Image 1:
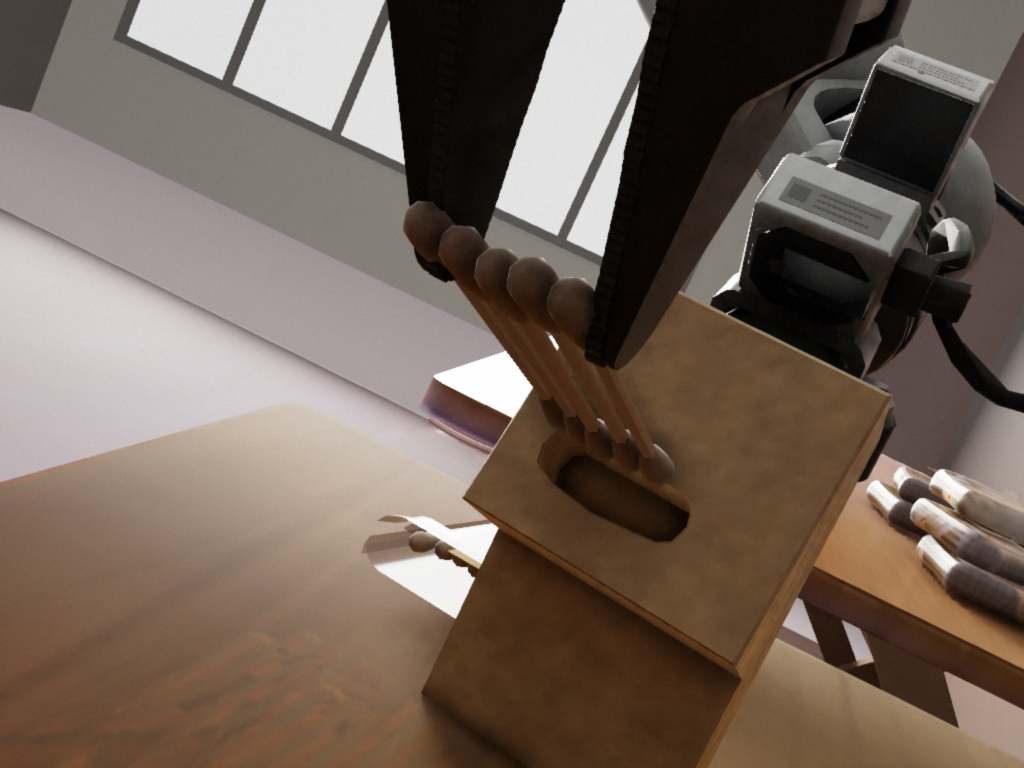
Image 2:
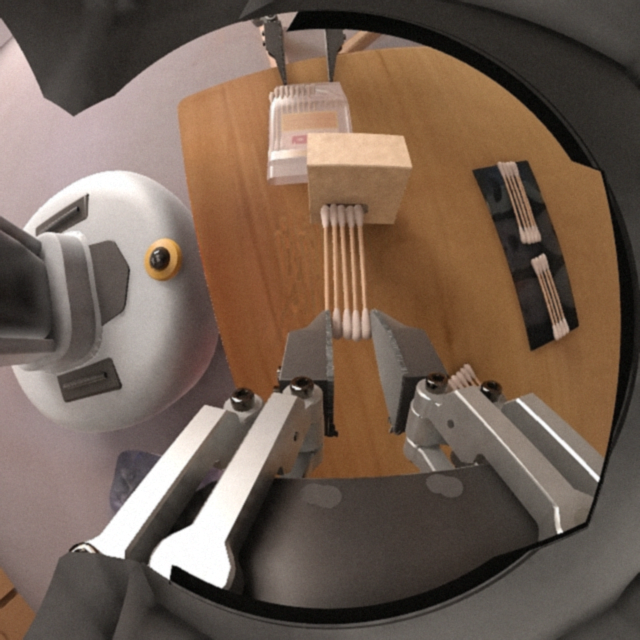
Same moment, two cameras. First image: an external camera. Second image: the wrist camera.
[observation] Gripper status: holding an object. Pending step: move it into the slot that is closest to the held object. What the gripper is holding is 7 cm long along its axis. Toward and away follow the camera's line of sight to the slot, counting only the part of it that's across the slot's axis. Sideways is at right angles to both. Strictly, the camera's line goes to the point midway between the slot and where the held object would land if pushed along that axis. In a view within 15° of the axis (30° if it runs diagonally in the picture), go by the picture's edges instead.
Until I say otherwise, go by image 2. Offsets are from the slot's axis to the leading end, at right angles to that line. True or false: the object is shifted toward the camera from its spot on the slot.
True

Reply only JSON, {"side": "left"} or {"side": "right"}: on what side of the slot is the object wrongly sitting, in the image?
{"side": "left"}
